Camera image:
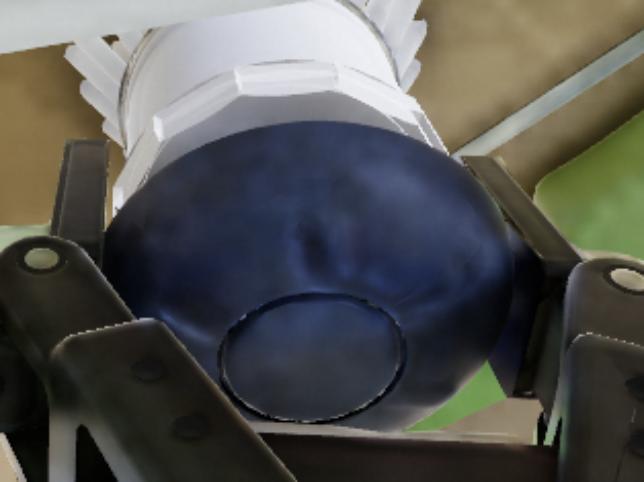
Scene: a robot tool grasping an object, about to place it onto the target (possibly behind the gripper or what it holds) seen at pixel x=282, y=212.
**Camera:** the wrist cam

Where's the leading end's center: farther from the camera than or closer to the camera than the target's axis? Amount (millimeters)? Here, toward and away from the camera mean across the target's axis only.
Farther, 3 mm

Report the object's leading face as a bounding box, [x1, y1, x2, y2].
[91, 119, 509, 426]

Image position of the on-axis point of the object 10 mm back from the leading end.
(307, 341)

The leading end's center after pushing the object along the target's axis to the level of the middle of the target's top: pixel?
(283, 230)

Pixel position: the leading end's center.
(296, 290)

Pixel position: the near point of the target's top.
(247, 63)

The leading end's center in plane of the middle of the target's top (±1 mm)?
No

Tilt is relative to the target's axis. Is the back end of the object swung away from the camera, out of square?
Yes

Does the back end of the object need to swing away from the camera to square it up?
No

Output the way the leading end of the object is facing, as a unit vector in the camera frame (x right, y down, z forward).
[0.02, -0.57, 0.82]
